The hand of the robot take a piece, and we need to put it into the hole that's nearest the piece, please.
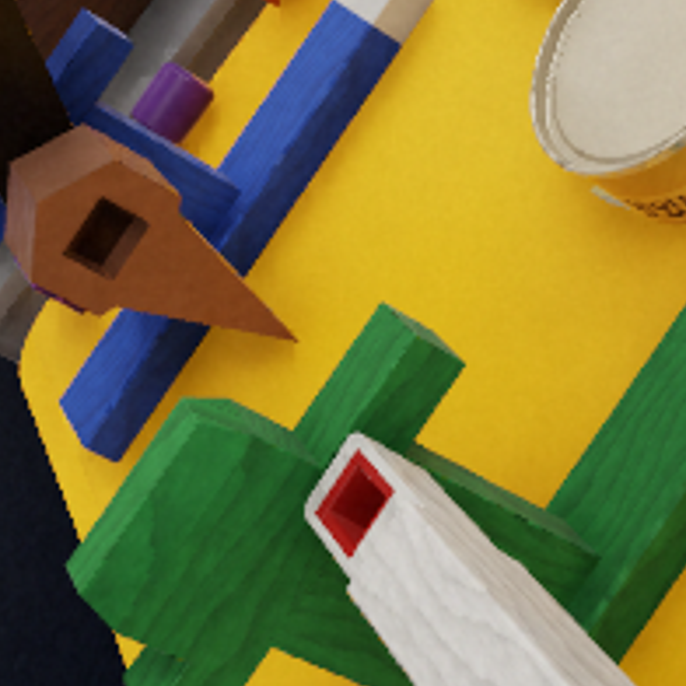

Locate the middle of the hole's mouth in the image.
(107, 239)

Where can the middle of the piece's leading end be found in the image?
(355, 482)

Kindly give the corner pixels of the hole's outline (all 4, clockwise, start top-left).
(101, 196), (151, 223), (112, 281), (61, 255)

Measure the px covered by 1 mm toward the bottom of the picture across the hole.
3.5

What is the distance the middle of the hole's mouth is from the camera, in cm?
49.5 cm

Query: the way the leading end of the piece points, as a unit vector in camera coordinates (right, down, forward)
[-0.37, -0.19, 0.91]

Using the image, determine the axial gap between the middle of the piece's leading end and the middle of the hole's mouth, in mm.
167 mm

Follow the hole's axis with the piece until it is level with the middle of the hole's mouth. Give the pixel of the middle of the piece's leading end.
(110, 181)

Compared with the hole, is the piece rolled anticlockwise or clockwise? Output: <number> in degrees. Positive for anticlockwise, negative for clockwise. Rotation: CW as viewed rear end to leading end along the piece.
-1

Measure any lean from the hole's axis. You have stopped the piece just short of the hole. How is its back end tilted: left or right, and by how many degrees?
Left, 4°

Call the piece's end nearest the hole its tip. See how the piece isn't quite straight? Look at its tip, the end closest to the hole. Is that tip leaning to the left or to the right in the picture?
Right

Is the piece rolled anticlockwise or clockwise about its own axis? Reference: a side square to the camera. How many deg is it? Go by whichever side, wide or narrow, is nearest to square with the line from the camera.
Anticlockwise, 18°

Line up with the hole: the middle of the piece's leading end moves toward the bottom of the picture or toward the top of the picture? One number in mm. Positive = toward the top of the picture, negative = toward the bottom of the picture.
-16

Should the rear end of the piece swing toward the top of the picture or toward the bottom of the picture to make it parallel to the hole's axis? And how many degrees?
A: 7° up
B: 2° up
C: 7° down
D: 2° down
C

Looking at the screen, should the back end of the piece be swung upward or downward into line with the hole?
downward
